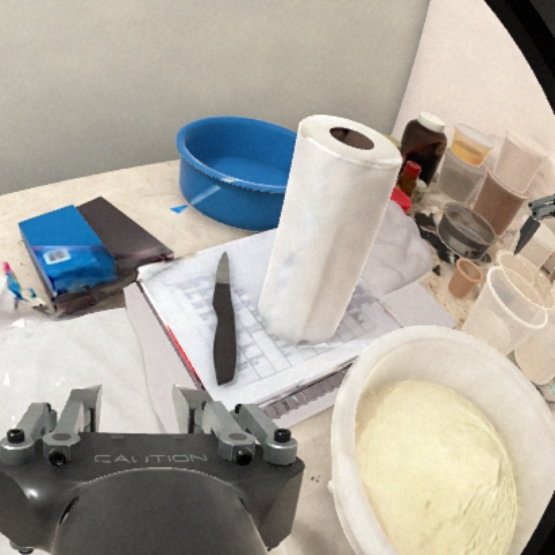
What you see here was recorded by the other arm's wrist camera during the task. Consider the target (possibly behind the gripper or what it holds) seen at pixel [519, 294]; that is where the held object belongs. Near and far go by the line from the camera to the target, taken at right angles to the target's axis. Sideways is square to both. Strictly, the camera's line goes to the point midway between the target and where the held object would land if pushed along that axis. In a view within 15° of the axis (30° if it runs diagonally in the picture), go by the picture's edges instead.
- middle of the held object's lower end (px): (526, 283)
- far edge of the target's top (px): (528, 281)
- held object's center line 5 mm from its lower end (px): (528, 280)
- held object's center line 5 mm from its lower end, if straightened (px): (528, 281)
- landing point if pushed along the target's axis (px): (518, 294)
